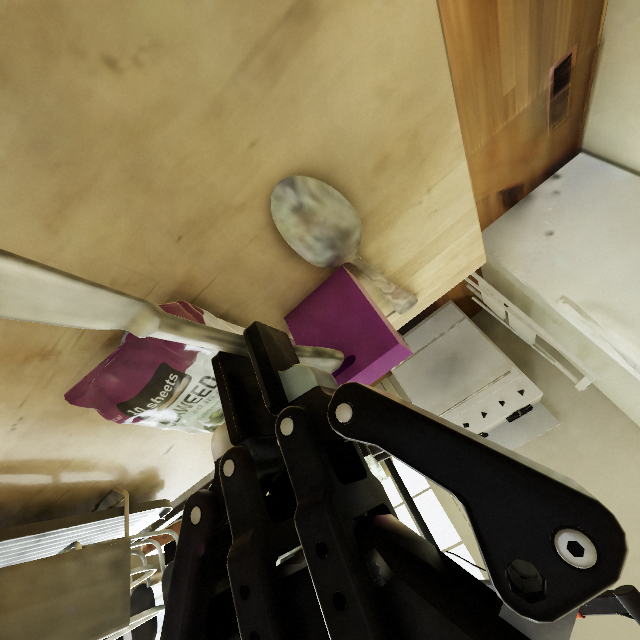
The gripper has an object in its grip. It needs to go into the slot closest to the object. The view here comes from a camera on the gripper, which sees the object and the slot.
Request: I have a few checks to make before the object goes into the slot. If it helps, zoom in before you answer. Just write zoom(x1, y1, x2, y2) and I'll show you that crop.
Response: zoom(280, 310, 380, 410)
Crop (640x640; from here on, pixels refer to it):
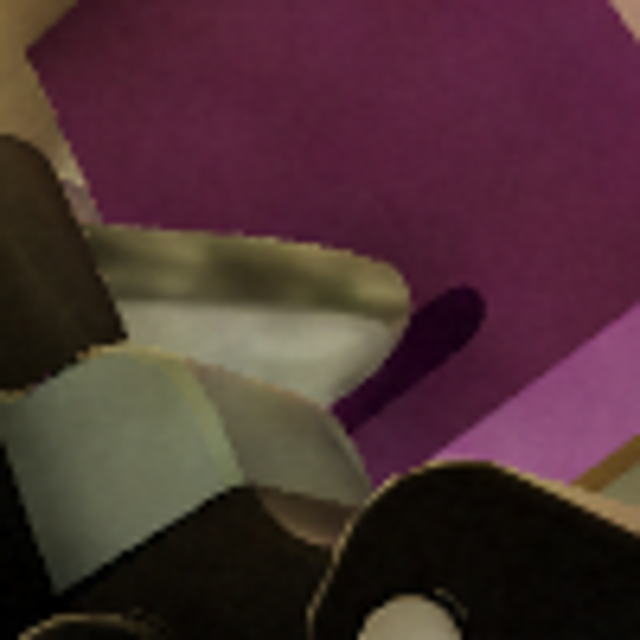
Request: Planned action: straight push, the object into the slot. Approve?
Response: Not yet. Swing the object's rear end 3° up in the image and 3° away from the camera, pivoting on its leading end. Move the object 2.1 mm toward the camera. Then guide it straight in.
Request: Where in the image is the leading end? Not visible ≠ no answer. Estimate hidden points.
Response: (354, 369)
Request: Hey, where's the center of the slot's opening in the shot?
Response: (378, 375)
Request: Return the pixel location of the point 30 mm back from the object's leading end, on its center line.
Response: (186, 329)
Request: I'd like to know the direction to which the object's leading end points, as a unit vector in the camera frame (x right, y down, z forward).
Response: [0.53, 0.25, 0.81]
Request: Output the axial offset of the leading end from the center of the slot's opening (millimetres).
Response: 1.4 mm
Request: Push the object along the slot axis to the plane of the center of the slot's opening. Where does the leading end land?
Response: (361, 371)
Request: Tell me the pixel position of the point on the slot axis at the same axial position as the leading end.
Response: (372, 373)
